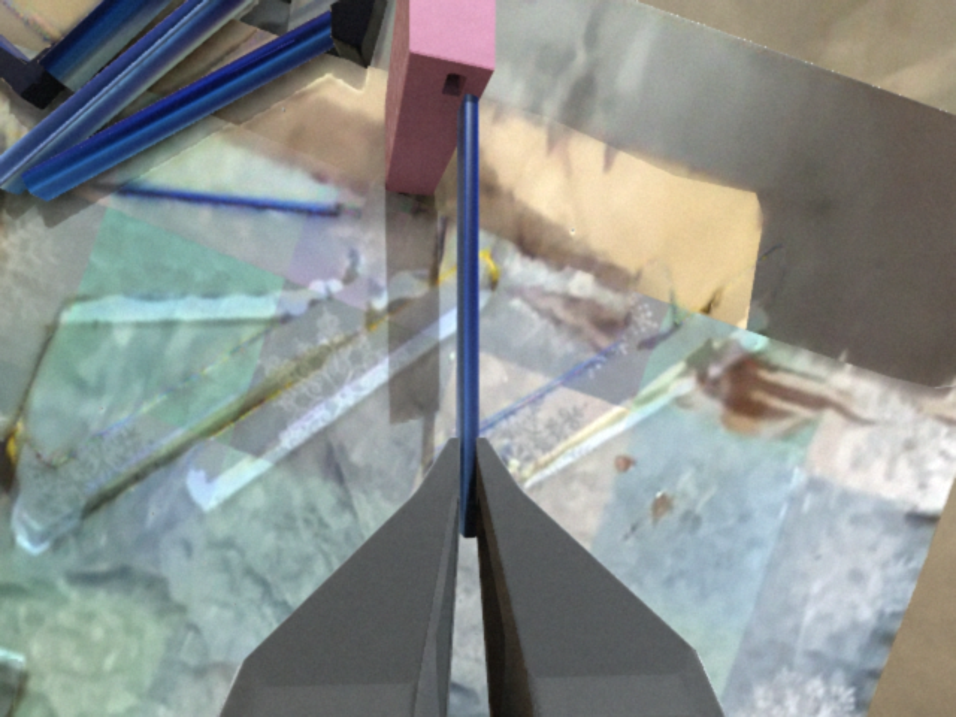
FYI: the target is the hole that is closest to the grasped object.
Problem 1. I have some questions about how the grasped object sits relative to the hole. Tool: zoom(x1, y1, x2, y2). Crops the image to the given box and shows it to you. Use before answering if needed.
zoom(360, 60, 550, 250)
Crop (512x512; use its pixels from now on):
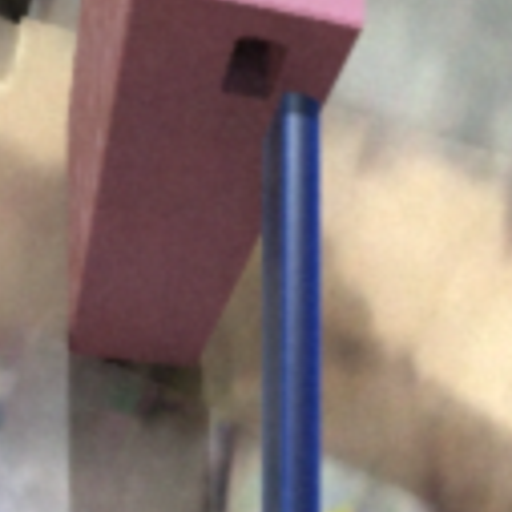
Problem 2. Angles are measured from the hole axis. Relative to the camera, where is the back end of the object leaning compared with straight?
Toward the camera
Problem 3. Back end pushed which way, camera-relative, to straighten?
Away from the camera.
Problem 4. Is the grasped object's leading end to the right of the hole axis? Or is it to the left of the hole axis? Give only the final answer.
right
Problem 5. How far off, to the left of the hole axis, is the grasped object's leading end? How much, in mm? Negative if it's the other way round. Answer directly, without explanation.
-4.2
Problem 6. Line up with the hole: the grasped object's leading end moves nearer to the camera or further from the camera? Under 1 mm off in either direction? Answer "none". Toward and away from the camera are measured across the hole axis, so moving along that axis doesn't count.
nearer
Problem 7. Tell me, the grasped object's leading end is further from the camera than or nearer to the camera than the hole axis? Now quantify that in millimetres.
1.7 mm further
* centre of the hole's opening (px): [254, 69]
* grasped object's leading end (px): [291, 119]
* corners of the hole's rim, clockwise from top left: [238, 33], [291, 44], [268, 101], [219, 92]
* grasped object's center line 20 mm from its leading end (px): [291, 288]
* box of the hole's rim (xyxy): [219, 33, 291, 101]
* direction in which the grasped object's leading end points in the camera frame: [0.00, -1.00, 0.08]
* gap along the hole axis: 4.5 mm
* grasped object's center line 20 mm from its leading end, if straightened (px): [291, 297]
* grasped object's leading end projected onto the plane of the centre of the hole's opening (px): [291, 80]
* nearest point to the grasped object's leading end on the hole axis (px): [254, 109]
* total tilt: 6 deg
